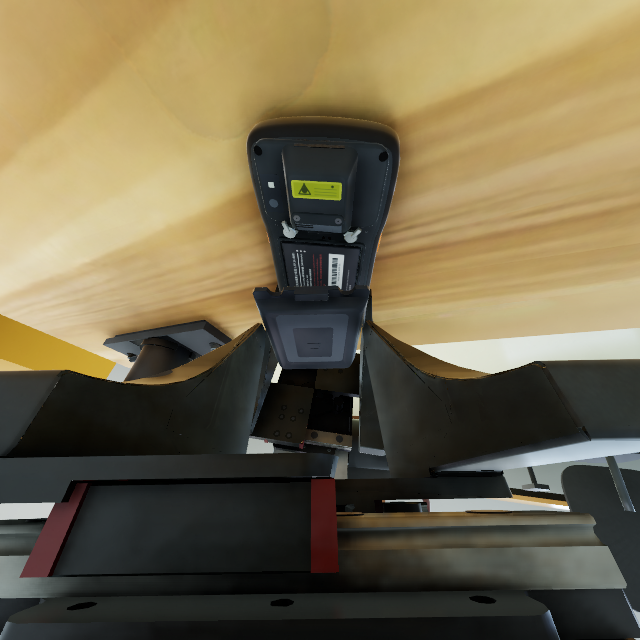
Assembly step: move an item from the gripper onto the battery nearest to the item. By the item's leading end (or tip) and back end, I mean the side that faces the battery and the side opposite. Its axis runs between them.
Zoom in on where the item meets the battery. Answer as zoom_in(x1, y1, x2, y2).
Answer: zoom_in(200, 180, 430, 410)
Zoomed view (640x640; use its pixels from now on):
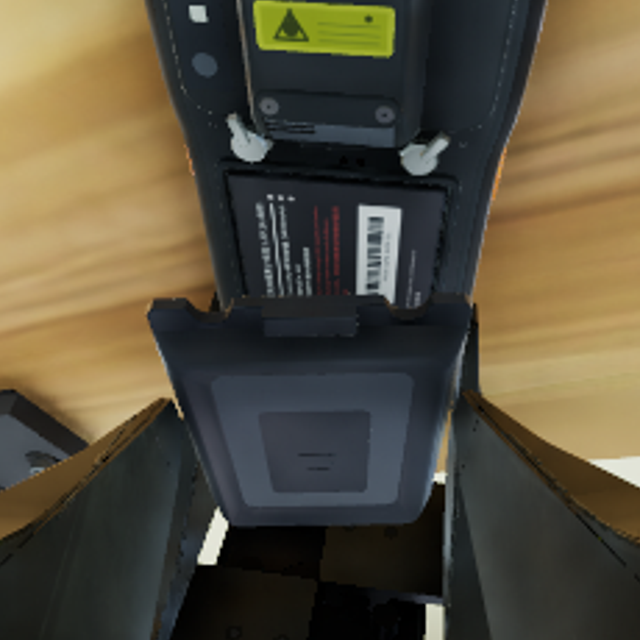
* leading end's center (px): (317, 423)
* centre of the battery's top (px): (337, 294)
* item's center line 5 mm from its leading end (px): (317, 441)
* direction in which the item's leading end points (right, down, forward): [-0.01, -0.83, 0.55]
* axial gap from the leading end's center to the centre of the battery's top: 39.4 mm
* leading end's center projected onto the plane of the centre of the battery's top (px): (339, 295)
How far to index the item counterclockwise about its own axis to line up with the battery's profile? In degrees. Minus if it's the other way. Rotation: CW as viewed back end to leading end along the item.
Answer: 0
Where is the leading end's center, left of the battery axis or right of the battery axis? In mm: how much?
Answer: right, 0.5 mm
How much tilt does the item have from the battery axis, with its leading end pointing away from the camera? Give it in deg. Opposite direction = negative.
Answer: 1
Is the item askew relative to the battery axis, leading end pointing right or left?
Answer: left
